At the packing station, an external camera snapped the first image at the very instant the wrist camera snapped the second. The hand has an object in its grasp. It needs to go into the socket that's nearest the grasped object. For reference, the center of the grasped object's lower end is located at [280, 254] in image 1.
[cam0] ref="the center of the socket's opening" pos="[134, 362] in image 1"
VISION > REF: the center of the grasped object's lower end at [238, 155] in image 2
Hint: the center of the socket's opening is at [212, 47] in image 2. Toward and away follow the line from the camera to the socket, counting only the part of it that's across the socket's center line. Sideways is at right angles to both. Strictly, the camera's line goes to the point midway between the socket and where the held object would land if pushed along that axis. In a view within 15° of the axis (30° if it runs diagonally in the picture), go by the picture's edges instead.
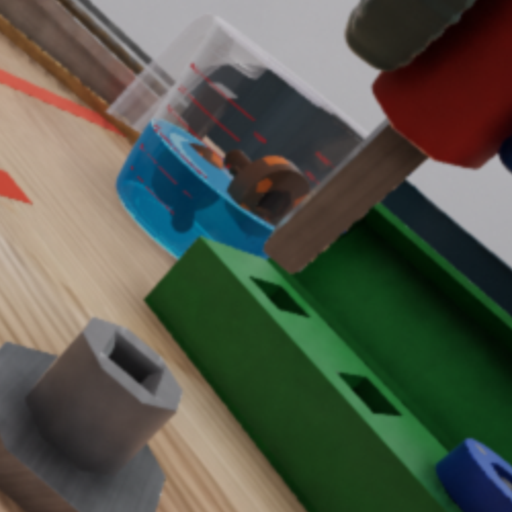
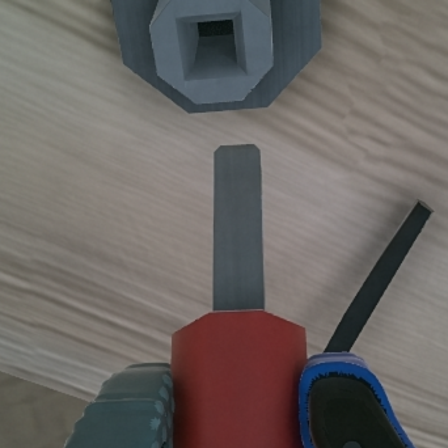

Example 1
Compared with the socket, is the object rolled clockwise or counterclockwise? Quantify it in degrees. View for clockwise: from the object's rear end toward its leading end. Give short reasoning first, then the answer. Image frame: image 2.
Across its leading end, its midline runs from [217, 156] to [259, 154]
Matched to the socket, that would run from [217, 156] to [259, 153]
So it's rolled about 2° clockwise
So: 2° clockwise
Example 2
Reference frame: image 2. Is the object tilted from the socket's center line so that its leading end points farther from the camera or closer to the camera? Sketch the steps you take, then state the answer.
If it were straight, the object would be seen about 28° from end-on
It's seen about 51° from end-on
Its rear end leans 51 - 28 = 23° farther from the camera, so its leading end points closer to the camera
So: Closer
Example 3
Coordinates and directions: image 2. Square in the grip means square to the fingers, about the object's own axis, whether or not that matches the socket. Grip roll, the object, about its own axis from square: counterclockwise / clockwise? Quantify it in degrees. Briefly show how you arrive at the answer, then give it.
Across its leading end, its midline runs from [217, 156] to [259, 154]
Square in the fingers, that would run from [217, 156] to [259, 153]
So it's rolled about 2° clockwise
So: 2° clockwise
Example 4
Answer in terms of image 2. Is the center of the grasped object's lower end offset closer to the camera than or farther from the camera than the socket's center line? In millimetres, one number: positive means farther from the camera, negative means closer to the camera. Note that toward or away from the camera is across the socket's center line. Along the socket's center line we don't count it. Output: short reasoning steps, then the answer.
Image 2: leading end at [238, 155], socket at [212, 47]
Image 1: leading end at [280, 254], socket at [134, 362]
Let g be the gap along the axis, d the offset away from image 2's camera, and s the offset to the right in image 2
s ≈ 6.8 mm
In image 2 it looks 16.4 mm out along the axis: 0.35 g + 0.94 d - 0.06 s = 16.4
In image 1 it looks 31.6 mm out along the axis: 0.92 g - 0.39 d - 0.04 s = 31.6
Solving: g = 36.5 mm, d = 4.3 mm
So: 4.3
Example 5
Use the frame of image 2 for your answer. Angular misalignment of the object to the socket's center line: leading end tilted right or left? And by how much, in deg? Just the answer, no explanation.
4° left
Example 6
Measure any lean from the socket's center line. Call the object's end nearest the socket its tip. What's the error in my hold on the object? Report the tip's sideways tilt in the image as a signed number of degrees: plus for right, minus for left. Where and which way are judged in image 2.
-4°
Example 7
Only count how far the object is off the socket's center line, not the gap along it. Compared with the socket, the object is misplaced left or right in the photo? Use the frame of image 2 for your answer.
Right
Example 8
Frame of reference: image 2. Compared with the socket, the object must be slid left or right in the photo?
Left
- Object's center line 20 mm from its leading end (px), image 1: [358, 182]
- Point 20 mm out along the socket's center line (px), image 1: [198, 291]
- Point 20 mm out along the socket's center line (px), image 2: [206, 86]
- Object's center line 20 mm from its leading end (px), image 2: [239, 256]
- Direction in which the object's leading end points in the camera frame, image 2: [-0.02, -0.87, 0.50]
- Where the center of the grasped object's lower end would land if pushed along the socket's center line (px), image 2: [242, 72]
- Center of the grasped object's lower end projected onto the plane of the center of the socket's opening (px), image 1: [151, 392]
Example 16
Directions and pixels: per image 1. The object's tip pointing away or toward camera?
away
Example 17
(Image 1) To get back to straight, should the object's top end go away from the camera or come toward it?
Away
